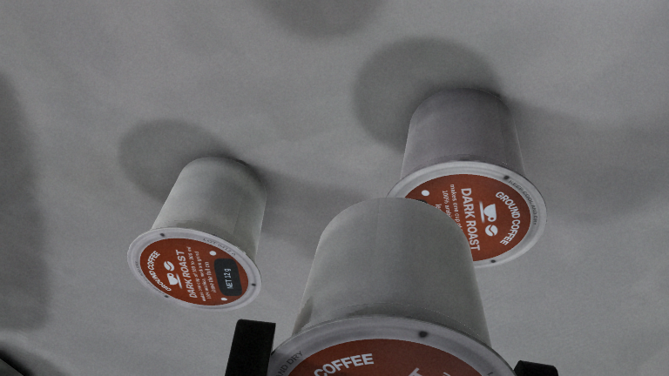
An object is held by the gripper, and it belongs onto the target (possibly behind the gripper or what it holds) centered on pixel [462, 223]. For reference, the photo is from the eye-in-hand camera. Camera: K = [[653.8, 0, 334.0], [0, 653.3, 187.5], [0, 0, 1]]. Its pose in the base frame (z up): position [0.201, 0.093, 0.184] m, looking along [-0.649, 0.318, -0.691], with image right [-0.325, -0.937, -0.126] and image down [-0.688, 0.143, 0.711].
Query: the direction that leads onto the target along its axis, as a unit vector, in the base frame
[0.00, 0.00, -1.00]
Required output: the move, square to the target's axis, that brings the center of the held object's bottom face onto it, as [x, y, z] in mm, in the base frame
[-33.1, -10.6, 0.0]
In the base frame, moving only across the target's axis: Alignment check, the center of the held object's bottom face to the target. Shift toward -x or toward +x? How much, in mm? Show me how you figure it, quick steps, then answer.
Move to the right ≈ 18.4 mm, along [-0.24, -0.97, 0.00]
Move further from the camera ≈ 29.5 mm, along [-0.97, 0.24, 0.00]
x: 18.4 × -0.24 + 29.5 × -0.97 = -33.0 mm
=> -x, 33.0 mm
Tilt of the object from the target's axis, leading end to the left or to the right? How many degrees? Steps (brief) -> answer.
Leading end at (393, 256)
30 mm back along its center line: (389, 352)
If it were straight, that would be at (384, 367)
The difference has a component of 6.0 px to the right
At about 4.81 px/mm, that's 6.0 / 4.81 = 1.2 mm
Its back end leans asin(1.2 / 30) = 2° that way, so its leading end points to the left
=> left, 2°
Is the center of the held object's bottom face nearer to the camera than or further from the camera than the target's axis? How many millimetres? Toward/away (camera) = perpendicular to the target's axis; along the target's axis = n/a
nearer, 29.5 mm
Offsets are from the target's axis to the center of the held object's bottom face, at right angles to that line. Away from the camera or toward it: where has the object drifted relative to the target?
Toward it
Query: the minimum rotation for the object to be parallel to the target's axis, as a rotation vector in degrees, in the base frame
[-5, -10, 0]
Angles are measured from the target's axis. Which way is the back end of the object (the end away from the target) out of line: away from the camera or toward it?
Toward it
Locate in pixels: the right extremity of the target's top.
(535, 225)
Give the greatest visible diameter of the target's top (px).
143 px
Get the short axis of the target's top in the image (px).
93 px
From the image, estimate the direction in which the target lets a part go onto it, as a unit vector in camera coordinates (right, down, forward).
[0.13, -0.71, 0.69]
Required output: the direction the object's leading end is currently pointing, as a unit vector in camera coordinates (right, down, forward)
[0.10, -0.57, 0.81]
